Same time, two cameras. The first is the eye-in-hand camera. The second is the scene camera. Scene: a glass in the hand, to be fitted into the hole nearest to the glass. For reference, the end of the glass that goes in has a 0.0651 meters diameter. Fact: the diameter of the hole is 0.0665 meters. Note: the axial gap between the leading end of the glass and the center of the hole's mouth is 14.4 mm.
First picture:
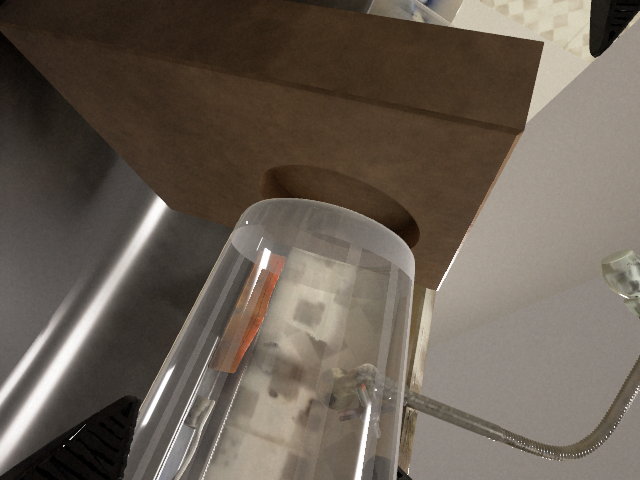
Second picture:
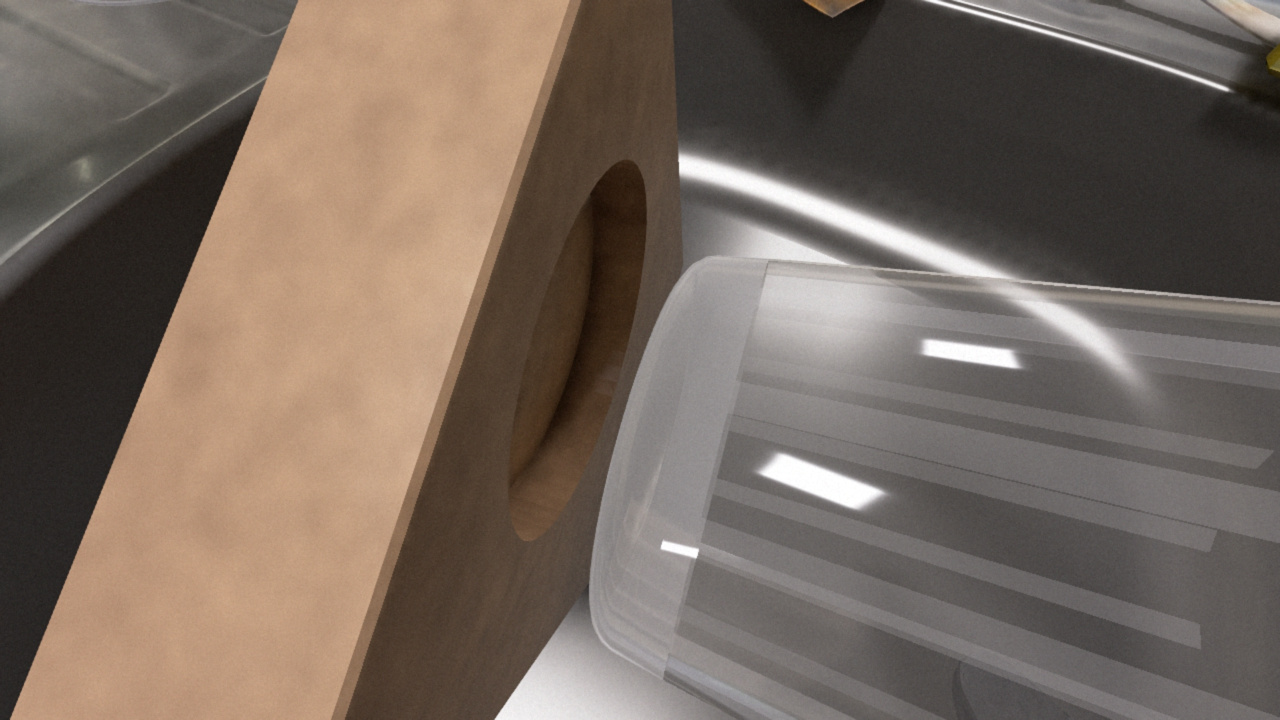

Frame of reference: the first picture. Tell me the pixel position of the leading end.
(328, 237)
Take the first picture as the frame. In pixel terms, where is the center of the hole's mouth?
(336, 215)
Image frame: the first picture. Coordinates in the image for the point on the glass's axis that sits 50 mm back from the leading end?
(287, 378)
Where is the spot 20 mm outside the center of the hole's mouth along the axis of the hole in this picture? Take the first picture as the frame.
(319, 260)
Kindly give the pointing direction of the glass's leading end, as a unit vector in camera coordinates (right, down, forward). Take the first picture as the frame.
[0.27, -0.90, 0.34]
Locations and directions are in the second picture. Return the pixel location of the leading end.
(651, 438)
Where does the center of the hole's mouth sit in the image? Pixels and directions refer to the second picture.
(594, 353)
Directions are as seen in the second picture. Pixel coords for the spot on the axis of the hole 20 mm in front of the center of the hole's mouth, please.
(701, 383)
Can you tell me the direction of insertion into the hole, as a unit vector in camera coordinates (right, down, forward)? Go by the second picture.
[-0.96, -0.26, 0.13]
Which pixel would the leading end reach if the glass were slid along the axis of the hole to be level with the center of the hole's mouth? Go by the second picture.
(571, 414)
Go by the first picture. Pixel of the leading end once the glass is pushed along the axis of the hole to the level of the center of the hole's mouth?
(341, 203)
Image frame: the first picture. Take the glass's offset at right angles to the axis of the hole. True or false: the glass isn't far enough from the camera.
True
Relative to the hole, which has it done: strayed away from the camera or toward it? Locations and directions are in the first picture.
toward
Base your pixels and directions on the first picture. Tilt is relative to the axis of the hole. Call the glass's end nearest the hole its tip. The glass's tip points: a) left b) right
a
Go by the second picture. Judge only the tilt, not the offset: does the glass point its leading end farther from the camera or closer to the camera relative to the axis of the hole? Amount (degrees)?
farther, 4.4°
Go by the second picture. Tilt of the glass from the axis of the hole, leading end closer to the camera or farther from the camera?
farther
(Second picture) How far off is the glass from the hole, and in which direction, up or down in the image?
11.4 mm down
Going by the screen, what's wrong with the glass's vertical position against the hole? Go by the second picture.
It's low
